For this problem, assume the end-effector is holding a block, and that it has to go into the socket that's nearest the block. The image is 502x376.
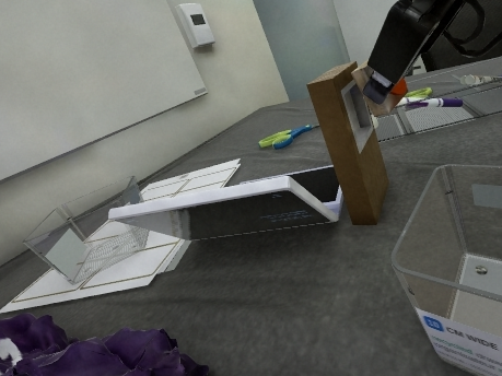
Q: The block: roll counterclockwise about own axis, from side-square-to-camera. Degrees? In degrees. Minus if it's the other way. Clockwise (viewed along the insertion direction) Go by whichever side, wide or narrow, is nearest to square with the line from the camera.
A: 15
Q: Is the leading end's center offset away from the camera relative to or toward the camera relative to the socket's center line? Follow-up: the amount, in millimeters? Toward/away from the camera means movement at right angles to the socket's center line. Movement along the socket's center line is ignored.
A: Can't tell exactly from this view: somewhere between 5 mm away and 20 mm away. I'd look again from closer, or from another side.
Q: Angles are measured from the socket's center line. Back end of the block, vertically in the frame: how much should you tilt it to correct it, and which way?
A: 5°, down
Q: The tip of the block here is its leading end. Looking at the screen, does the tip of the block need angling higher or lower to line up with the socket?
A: Higher
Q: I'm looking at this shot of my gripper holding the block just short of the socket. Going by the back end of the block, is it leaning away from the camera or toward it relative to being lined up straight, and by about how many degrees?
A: Toward the camera, 21°
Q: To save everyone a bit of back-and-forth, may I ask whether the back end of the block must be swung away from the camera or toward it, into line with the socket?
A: Away
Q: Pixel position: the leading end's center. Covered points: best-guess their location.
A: x=373, y=85
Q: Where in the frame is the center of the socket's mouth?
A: x=359, y=112
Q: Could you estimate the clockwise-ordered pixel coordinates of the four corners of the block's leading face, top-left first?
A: x=350, y=73, x=373, y=54, x=394, y=95, x=374, y=117
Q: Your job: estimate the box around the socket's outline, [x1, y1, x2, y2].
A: [344, 80, 371, 147]
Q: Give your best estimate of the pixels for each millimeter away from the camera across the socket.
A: 0.3
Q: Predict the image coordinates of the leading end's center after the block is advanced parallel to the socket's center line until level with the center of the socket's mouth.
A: x=357, y=88
